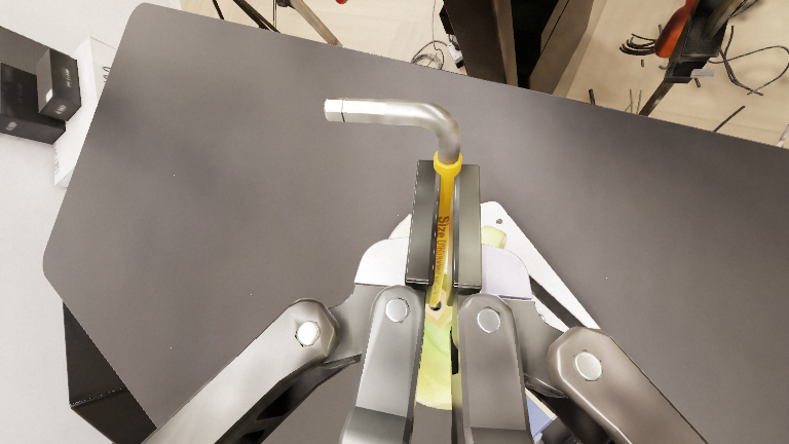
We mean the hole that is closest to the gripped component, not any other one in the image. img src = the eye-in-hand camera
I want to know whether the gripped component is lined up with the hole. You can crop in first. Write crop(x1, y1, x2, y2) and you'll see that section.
crop(380, 240, 490, 350)
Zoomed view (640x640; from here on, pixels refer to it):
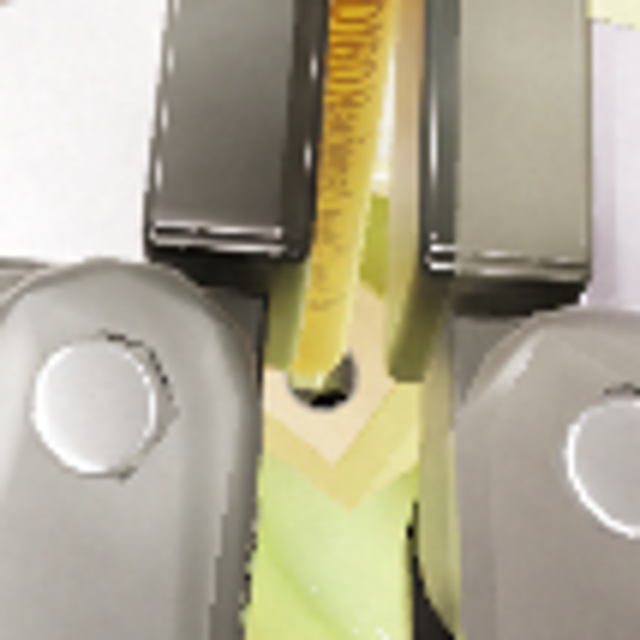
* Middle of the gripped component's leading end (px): [307, 370]
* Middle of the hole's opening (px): [321, 375]
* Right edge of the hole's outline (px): [355, 373]
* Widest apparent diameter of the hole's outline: 69 px
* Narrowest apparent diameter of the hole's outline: 67 px
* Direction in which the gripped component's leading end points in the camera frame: [0.08, 0.51, 0.86]
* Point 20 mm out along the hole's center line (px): [308, 328]
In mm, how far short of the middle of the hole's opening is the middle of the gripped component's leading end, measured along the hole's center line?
Hard to tell at this size: probably 14 to 38 mm. A closer look would settle it.
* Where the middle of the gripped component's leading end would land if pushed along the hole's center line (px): [320, 416]
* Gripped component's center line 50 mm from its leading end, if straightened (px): [261, 221]
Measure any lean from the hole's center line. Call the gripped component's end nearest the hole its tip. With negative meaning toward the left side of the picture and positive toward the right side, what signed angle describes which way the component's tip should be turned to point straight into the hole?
+6.2°
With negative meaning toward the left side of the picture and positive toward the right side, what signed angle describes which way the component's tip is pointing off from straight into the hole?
-6.2°
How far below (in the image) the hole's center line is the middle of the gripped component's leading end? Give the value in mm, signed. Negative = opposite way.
5.1
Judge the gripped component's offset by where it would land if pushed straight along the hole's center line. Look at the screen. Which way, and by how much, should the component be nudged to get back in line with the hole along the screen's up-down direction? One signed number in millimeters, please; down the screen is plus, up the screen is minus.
-5.1 mm
